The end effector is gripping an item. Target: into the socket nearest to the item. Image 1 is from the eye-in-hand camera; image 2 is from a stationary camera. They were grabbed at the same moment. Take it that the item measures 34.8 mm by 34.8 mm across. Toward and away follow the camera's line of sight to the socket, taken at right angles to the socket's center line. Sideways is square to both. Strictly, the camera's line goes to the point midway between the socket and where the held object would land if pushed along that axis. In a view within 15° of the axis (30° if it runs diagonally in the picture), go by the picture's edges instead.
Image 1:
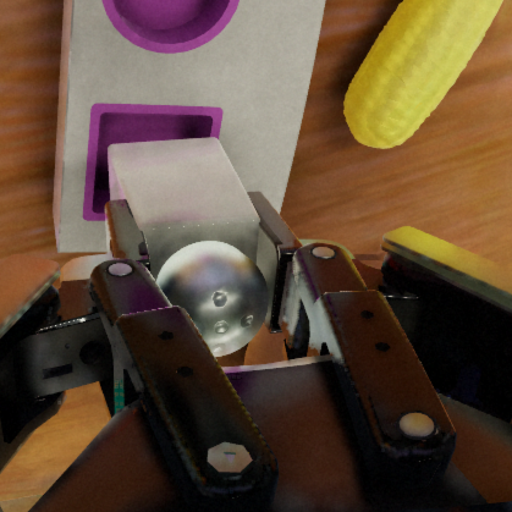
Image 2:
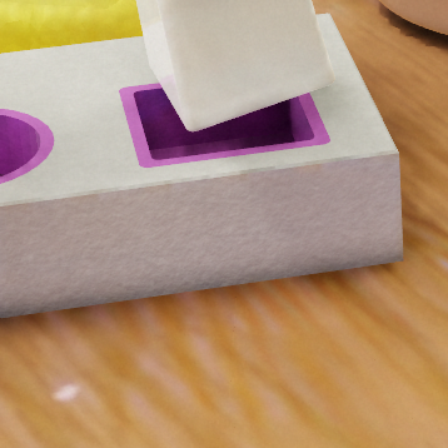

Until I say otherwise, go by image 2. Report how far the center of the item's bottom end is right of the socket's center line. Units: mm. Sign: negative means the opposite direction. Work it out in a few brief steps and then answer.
Leading end at [241, 74], socket at [222, 114]
Gap along the axis ≈ 7.6 mm
Pushed straight in, it lands at [244, 105]
Its miss has a component of 22.6 px right
Scale that way ≈ 4.45 px/mm
Offset = 22.6 / 4.45 = 5.1 mm
Final answer: +5.1
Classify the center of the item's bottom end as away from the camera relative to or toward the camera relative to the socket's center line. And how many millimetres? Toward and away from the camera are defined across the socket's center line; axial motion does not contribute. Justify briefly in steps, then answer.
Image 2: leading end at [241, 74], socket at [222, 114]
Image 1: leading end at [164, 192], socket at [151, 165]
Let g be the gap along the axis, d the offset away from image 2's camera, and s the offset to the right in image 2
s ≈ 5.1 mm
In image 2 it looks 8.6 mm out along the axis: 0.9 g + 0.44 d = 8.6
In image 1 it looks 0.5 mm across the axis (right is positive): 0.83 d - 0.55 s = 0.5
Solving: g = 7.6 mm, d = 4.0 mm
Final answer: away, 4.0 mm
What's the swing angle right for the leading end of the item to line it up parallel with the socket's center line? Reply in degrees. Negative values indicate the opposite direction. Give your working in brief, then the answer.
Leading end at [241, 74]
10 mm back along its center line: [231, 36]
If it were straight, that would be at [238, 34]
The difference has a component of 6.8 px left
At about 4.52 px/mm, that's 6.8 / 4.52 = 1.5 mm
Its tail end leans asin(1.5 / 10) = 9° that way, so its leading end points right
Final answer: -9
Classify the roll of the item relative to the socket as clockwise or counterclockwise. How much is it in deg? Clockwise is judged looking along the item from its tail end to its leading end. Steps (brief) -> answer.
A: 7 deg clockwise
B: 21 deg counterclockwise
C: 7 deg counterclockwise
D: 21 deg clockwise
Across its leading end, its midline runs from [168, 100] to [313, 50]
Matched to the socket, that would run from [166, 95] to [316, 54]
So it's rolled about 7° counterclockwise
Final answer: C
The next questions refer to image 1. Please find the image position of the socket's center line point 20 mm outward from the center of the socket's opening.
[164, 197]
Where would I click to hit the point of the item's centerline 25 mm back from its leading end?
[178, 224]
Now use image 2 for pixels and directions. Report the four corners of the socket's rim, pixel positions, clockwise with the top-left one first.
[132, 91], [287, 72], [316, 139], [152, 160]
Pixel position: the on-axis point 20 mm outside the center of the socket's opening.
[215, 33]
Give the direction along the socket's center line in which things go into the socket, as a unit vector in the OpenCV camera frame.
[0.04, 0.86, 0.51]
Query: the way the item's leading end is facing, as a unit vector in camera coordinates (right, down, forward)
[0.18, 0.79, 0.59]
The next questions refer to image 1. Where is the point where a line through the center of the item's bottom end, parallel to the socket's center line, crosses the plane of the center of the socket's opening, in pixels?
[159, 180]
